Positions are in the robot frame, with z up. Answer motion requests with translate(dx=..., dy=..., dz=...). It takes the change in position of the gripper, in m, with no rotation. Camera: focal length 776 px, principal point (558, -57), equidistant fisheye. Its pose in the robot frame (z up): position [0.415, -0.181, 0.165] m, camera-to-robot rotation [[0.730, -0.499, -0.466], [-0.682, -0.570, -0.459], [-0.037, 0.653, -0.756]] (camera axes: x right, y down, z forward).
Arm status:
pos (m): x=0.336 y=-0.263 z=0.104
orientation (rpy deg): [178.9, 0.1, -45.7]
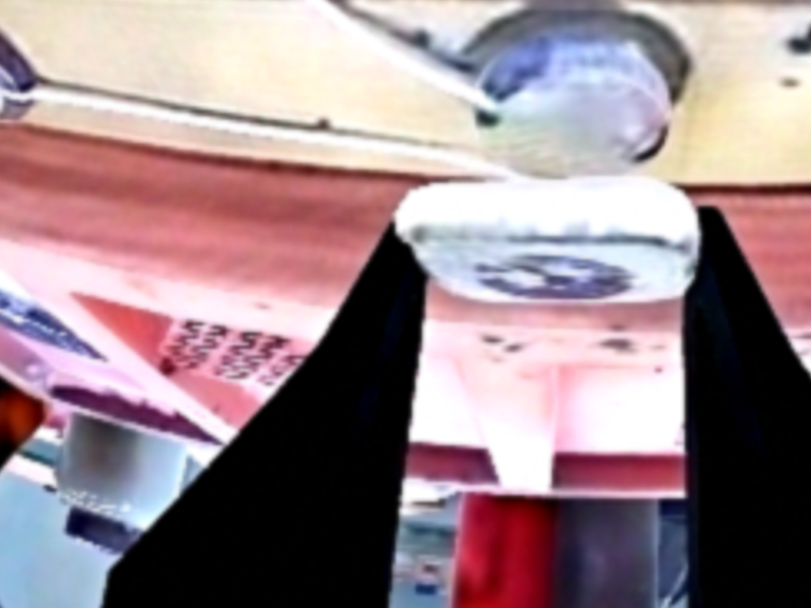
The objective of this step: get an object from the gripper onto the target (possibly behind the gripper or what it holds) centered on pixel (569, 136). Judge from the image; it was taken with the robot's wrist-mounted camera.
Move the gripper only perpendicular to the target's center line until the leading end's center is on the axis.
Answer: translate(dx=0.001, dy=-0.001, dz=0.000)
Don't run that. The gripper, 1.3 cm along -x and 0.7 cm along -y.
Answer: translate(dx=-0.013, dy=-0.007, dz=0.000)
